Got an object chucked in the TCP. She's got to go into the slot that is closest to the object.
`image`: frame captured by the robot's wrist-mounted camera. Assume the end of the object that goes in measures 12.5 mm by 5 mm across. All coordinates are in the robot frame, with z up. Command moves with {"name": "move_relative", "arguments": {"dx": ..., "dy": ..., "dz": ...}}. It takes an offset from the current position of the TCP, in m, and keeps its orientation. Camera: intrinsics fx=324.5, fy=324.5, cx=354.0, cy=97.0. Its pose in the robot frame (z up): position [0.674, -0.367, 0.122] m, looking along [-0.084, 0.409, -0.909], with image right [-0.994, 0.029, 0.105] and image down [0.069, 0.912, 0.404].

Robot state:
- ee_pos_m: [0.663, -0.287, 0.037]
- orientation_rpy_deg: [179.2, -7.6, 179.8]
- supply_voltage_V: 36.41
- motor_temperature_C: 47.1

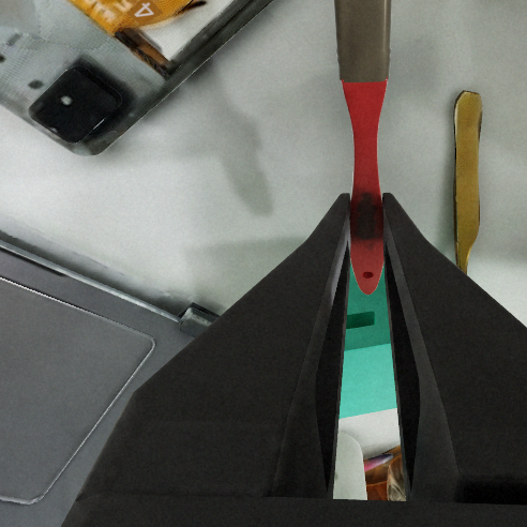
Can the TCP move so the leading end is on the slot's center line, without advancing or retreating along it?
{"name": "move_relative", "arguments": {"dx": 0.004, "dy": 0.000, "dz": 0.001}}
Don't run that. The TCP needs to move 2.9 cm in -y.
{"name": "move_relative", "arguments": {"dx": 0.000, "dy": -0.029, "dz": 0.000}}
